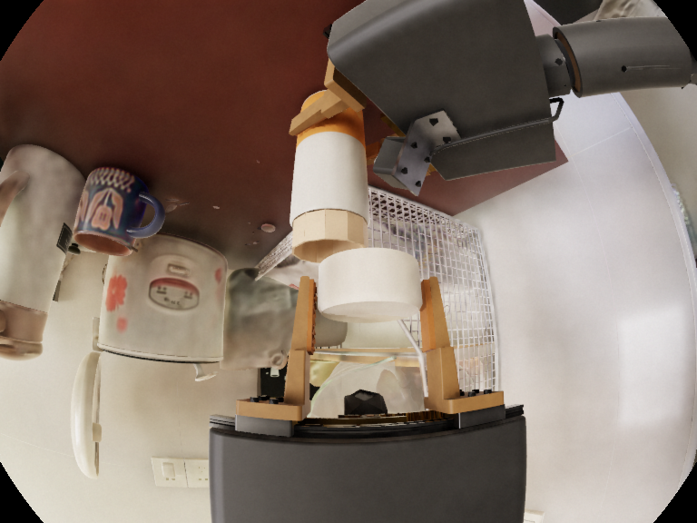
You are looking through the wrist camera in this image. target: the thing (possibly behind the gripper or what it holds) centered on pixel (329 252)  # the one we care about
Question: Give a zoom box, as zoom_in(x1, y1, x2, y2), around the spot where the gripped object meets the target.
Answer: zoom_in(250, 140, 520, 410)
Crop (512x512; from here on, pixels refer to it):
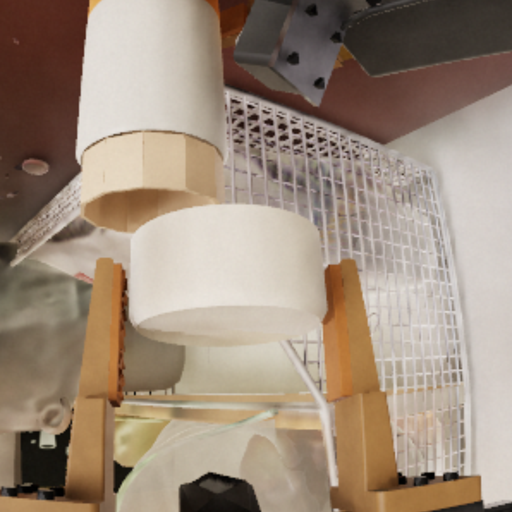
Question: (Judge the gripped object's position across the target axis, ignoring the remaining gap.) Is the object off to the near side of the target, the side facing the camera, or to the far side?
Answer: near
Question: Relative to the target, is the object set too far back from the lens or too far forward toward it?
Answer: Too far forward toward the lens, 24 mm.
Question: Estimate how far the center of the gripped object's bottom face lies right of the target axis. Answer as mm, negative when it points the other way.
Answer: 22
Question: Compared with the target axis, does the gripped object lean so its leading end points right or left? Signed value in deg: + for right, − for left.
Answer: 1
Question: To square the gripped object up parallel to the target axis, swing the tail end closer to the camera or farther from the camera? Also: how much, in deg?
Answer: 6 degrees farther
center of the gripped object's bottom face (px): (225, 245)
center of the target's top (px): (151, 213)
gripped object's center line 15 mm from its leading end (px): (227, 298)
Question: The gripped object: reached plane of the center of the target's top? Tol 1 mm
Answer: no
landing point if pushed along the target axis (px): (223, 185)
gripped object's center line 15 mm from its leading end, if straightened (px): (227, 300)
